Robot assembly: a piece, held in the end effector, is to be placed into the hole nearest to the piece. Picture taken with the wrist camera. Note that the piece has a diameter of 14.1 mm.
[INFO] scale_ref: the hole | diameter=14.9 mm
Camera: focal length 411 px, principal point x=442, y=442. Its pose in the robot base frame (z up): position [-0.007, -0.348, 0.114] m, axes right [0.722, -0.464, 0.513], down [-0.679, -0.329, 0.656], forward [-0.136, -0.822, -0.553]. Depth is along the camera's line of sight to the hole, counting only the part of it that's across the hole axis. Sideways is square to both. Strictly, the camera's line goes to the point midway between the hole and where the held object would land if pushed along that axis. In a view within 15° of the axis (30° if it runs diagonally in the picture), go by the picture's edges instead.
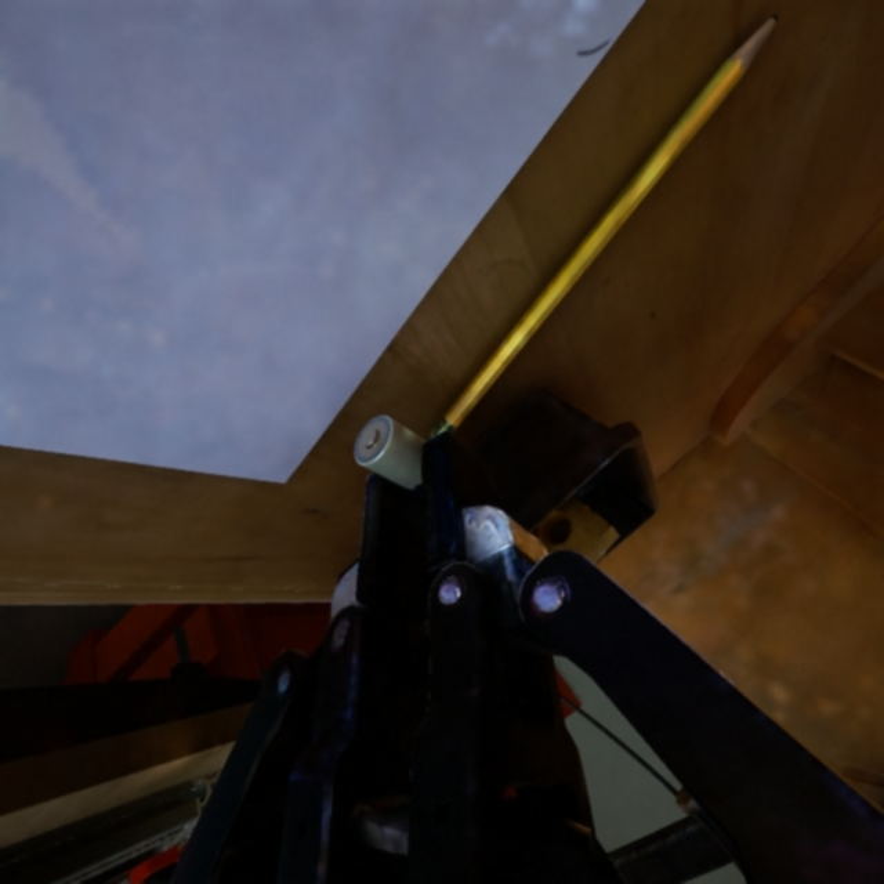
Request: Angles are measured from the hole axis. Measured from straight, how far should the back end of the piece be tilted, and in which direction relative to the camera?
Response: 15°, toward the camera

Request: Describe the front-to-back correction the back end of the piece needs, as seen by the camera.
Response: Leaning toward the camera

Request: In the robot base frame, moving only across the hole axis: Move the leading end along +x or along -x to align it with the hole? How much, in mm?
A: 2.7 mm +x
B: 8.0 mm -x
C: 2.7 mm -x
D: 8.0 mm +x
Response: D

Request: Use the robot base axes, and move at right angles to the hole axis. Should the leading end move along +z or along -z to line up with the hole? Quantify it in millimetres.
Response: +z, 5.5 mm

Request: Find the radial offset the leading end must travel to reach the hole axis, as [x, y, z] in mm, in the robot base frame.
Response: [8.0, 0.0, 5.5]

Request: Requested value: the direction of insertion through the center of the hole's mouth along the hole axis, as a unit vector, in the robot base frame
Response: [0.00, -1.00, 0.00]

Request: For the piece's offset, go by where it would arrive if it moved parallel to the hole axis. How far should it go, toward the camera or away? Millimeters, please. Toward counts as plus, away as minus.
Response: +7.9 mm

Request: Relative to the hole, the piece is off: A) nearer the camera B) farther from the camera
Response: B

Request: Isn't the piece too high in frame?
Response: No
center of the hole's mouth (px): x=553, y=527
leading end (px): x=482, y=503
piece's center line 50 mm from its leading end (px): x=369, y=437
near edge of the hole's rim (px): x=569, y=536
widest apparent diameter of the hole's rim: 35 px
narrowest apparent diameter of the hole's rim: 34 px
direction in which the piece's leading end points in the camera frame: [0.63, 0.43, 0.65]
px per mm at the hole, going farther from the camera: 2.3
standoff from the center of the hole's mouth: 56.9 mm
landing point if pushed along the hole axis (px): x=531, y=529
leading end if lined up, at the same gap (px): x=510, y=499
